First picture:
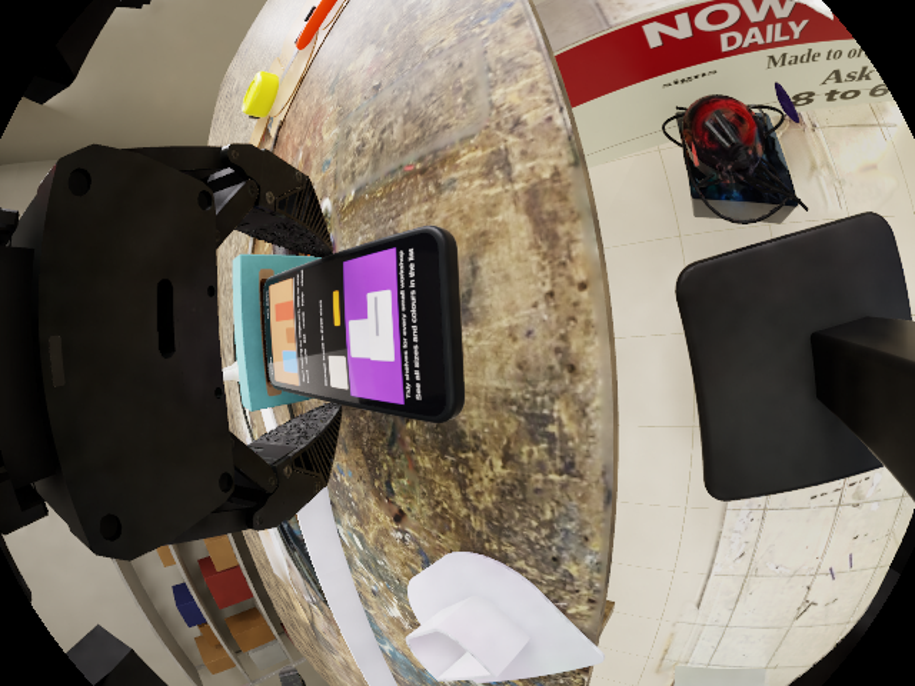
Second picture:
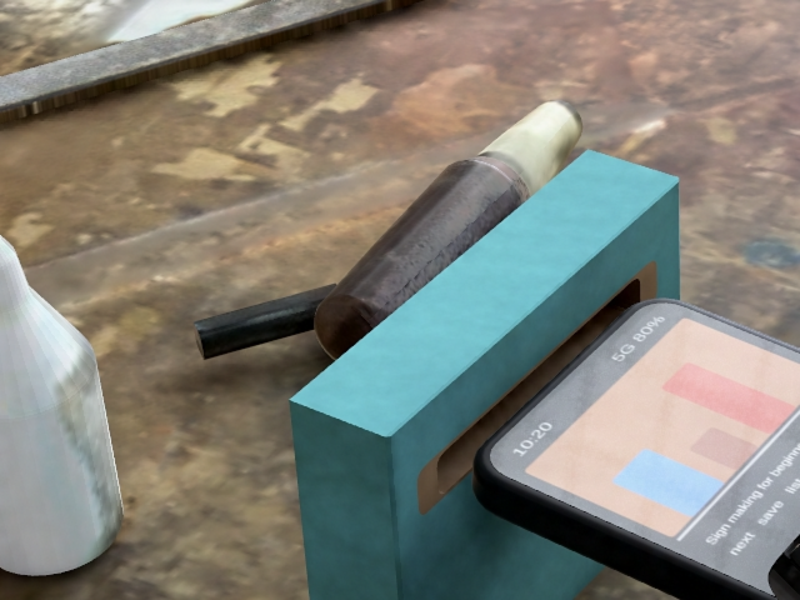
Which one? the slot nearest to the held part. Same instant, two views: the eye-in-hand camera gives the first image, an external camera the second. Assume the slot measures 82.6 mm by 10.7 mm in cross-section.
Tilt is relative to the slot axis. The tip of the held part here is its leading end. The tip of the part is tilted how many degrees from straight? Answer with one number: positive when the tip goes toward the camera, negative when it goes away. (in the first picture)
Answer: +5°
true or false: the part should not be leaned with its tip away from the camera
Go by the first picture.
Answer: false
